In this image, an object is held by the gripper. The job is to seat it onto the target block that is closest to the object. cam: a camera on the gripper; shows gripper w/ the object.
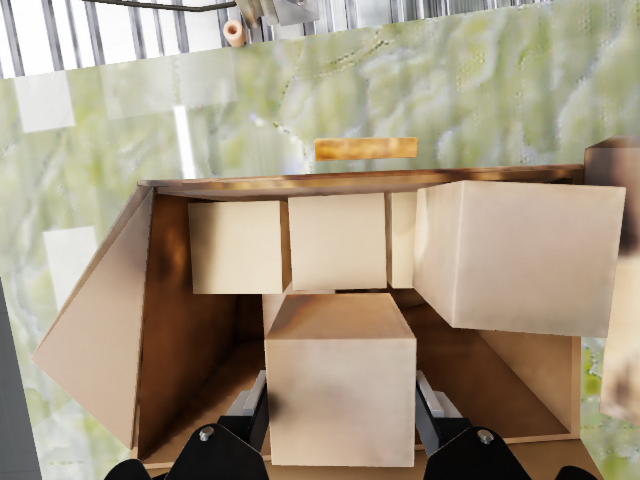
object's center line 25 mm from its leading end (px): [339, 363]
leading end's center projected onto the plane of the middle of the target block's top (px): [338, 311]
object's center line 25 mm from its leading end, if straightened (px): [338, 360]
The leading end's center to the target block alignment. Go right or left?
left
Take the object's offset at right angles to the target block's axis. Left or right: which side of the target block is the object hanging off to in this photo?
right
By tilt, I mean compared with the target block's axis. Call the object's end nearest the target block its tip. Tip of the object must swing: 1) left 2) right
2
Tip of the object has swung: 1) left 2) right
1
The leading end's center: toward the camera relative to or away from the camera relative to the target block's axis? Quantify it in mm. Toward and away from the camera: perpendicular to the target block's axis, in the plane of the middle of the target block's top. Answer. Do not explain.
8.0 mm toward
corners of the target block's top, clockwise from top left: [260, 279], [335, 277], [337, 347], [264, 347]
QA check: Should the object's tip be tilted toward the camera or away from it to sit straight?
The tip should be tilted 3° away from the camera.
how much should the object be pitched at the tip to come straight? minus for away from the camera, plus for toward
-3°
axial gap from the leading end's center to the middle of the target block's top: 50.4 mm
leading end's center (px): [338, 339]
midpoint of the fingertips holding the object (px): [340, 382]
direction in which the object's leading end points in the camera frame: [0.04, -0.15, 0.99]
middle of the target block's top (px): [299, 313]
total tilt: 4°
